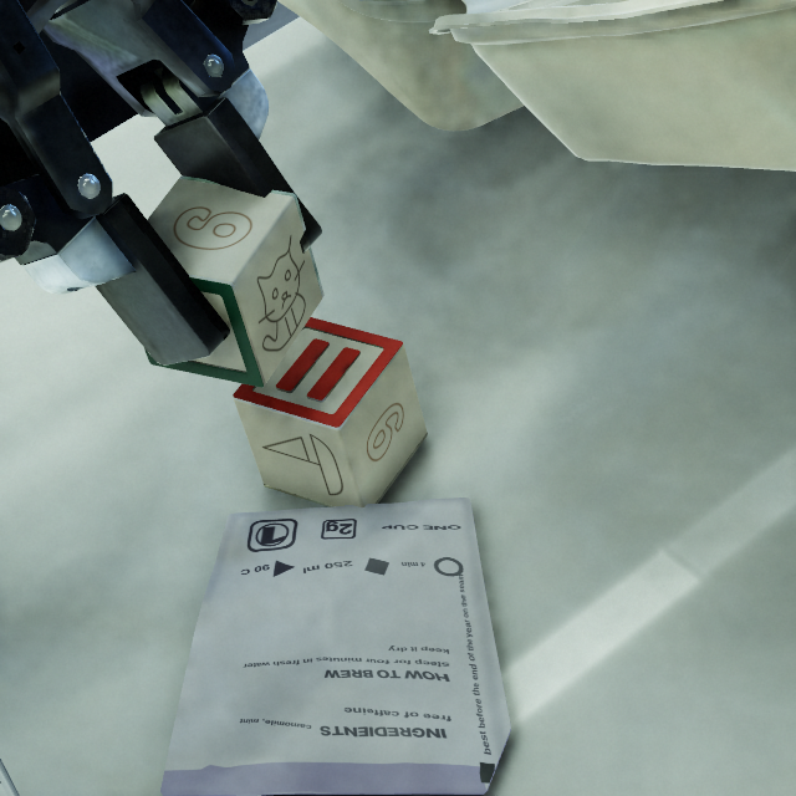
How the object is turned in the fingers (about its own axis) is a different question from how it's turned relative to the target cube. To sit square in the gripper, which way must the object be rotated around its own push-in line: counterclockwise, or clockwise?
It must be rotated clockwise, by 9 degrees.

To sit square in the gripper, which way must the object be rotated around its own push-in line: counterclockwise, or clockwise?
It must be rotated clockwise, by 9 degrees.

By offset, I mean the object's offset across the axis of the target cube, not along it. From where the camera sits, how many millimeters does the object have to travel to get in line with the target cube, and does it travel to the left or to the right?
14 mm, to the right

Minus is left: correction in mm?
14 mm

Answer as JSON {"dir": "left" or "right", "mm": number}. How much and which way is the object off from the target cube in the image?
{"dir": "left", "mm": 14}

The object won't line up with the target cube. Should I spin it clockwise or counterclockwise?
Spin it 6° clockwise.
